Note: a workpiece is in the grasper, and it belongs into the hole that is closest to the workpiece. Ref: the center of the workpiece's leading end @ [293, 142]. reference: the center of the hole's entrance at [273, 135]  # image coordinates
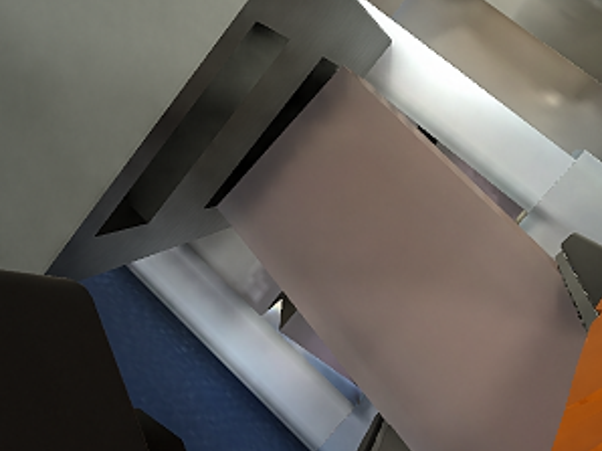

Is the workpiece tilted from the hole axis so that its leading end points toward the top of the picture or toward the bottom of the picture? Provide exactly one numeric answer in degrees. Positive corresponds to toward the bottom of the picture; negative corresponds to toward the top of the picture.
-6
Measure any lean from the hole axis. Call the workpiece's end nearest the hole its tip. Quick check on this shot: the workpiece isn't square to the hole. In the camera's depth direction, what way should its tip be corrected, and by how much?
Toward the camera, 11°
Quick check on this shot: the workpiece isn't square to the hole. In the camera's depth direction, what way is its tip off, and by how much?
Away from the camera, 11°
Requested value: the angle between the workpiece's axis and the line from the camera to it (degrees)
67
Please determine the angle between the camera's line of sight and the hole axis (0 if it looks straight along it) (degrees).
76
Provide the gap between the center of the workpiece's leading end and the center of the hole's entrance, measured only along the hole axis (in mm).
5.0
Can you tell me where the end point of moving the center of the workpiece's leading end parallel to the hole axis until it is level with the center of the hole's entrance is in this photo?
[278, 129]
